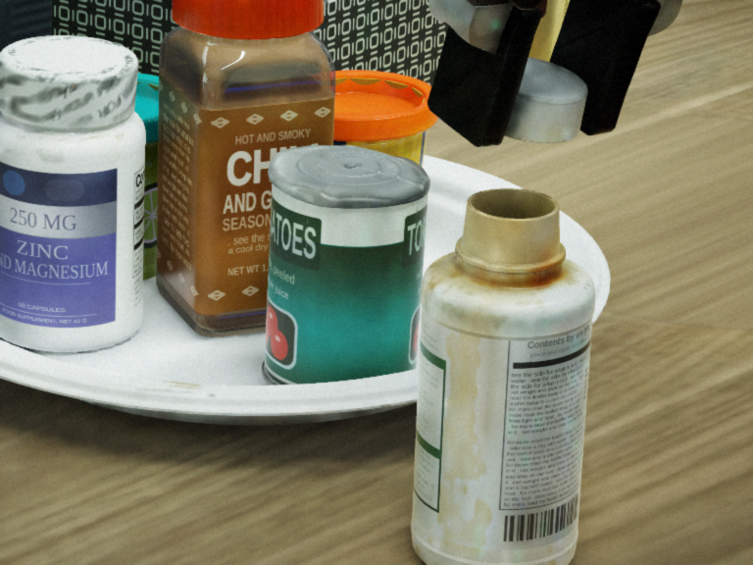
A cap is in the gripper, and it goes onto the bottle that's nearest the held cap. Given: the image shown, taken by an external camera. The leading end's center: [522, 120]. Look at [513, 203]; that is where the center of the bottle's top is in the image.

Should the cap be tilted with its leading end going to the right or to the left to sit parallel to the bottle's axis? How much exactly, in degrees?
10° right
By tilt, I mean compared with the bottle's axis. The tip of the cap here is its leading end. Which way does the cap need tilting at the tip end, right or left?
Right
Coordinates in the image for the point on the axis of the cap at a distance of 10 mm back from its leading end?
[531, 82]
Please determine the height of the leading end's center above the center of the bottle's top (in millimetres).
18.1
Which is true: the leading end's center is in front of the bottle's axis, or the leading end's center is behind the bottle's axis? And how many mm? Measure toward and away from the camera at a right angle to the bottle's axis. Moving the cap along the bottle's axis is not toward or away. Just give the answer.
8.7 mm behind
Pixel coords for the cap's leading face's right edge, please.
[579, 132]
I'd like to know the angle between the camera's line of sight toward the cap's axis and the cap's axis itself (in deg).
68
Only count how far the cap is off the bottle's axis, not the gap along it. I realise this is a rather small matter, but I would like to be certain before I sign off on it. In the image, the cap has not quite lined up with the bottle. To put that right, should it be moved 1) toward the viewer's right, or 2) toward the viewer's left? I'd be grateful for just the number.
2
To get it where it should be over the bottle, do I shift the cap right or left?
left
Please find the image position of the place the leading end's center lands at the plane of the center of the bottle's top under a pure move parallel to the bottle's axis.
[517, 191]
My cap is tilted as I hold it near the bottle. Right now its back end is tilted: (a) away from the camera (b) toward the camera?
b
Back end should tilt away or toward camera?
away
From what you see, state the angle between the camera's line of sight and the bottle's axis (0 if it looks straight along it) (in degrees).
70
